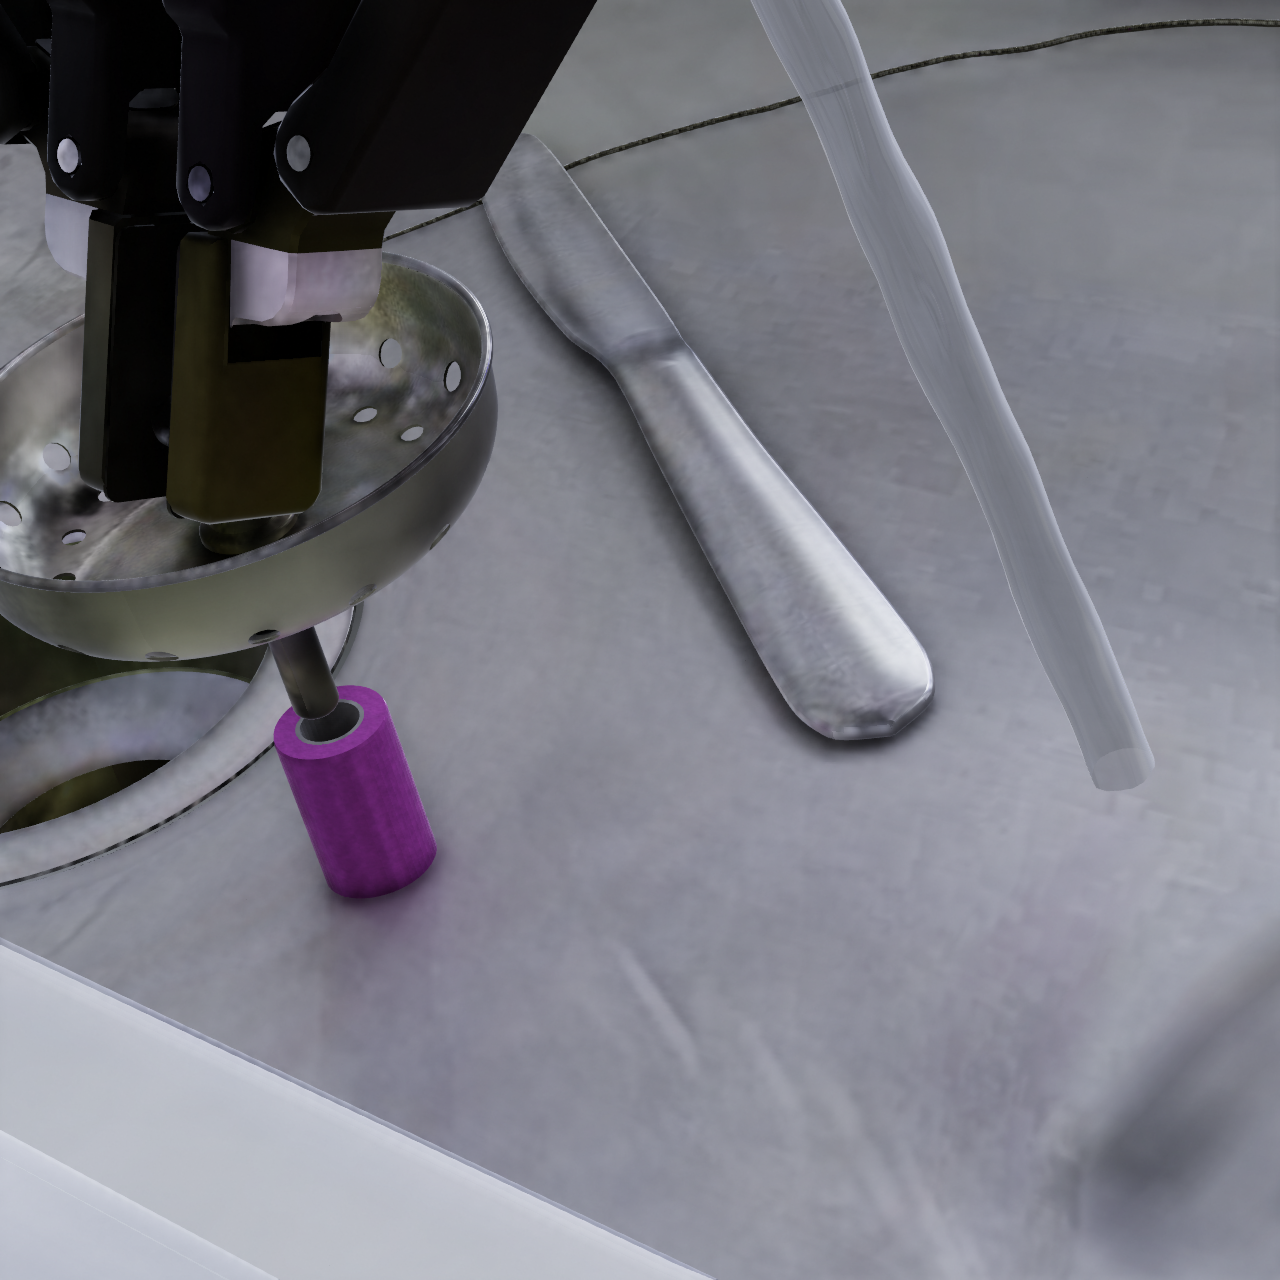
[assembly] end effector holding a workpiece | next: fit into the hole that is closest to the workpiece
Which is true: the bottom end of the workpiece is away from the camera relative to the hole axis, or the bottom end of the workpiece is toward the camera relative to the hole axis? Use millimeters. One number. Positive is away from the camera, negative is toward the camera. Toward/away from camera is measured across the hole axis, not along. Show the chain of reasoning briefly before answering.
Lower end at (318, 708), hole at (329, 721)
Gap along the axis ≈ 5.6 mm
Pushed straight in, it lands at (329, 739)
Its miss has a component of 16.3 px toward the camera
Scale that way ≈ 3.98 px/mm
Offset = 16.3 / 3.98 = 4.1 mm
Answer: -4.1
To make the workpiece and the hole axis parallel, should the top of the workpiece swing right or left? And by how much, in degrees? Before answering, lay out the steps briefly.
Lower end at (318, 708)
30 mm back along its center line: (255, 538)
If it were straight, that would be at (255, 538)
The difference has a component of 0.2 px left
At about 7.35 px/mm, that's 0.2 / 7.35 = 0.0 mm
Its top leans asin(0.0 / 30) = 0° that way
Answer: 0°
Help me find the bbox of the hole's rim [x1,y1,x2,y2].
[299, 702, 359, 741]
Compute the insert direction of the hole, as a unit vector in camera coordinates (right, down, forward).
[0.24, 0.79, 0.57]
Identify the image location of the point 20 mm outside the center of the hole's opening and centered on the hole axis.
(288, 611)
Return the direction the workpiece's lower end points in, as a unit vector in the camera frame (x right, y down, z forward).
[0.24, 0.78, 0.57]
